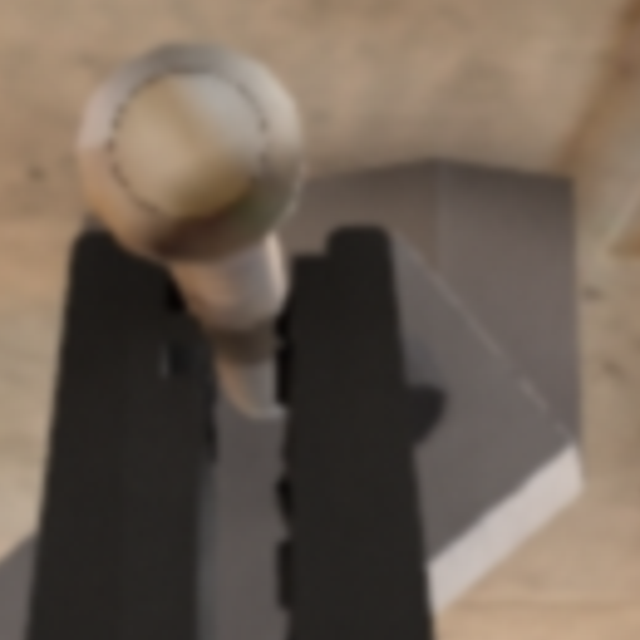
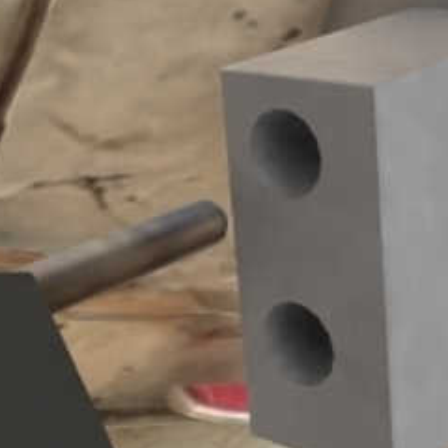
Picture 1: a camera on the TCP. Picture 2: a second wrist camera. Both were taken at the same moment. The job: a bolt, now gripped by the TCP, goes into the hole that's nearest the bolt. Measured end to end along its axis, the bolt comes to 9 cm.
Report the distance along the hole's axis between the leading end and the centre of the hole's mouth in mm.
7.6 mm
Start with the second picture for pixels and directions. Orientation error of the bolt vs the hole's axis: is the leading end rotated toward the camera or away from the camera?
away
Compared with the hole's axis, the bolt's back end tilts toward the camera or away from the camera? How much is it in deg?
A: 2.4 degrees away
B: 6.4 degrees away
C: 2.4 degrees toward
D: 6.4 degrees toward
D
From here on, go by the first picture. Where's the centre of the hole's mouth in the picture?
(380, 390)
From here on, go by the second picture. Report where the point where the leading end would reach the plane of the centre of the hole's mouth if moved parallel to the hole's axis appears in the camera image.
(256, 201)
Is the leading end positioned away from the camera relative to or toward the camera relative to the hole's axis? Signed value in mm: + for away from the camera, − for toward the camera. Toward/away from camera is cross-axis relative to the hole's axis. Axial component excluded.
+7.2
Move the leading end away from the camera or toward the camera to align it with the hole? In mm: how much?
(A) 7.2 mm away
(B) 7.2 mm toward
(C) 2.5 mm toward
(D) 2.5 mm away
B
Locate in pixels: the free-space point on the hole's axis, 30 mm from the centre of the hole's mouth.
(90, 233)
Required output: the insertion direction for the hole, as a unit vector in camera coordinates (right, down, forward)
[0.66, -0.23, 0.72]
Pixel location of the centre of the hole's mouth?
(284, 154)
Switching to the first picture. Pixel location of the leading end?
(265, 384)
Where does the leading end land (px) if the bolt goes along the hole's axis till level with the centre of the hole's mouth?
(278, 396)
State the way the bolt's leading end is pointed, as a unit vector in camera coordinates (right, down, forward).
[-0.10, 0.16, 0.98]
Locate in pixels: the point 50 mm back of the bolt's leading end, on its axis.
(235, 288)
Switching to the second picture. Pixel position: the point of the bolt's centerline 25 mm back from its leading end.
(60, 282)
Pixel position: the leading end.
(213, 220)
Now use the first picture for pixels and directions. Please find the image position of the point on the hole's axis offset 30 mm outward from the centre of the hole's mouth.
(336, 333)
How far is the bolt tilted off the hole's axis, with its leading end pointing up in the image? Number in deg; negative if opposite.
+1.4
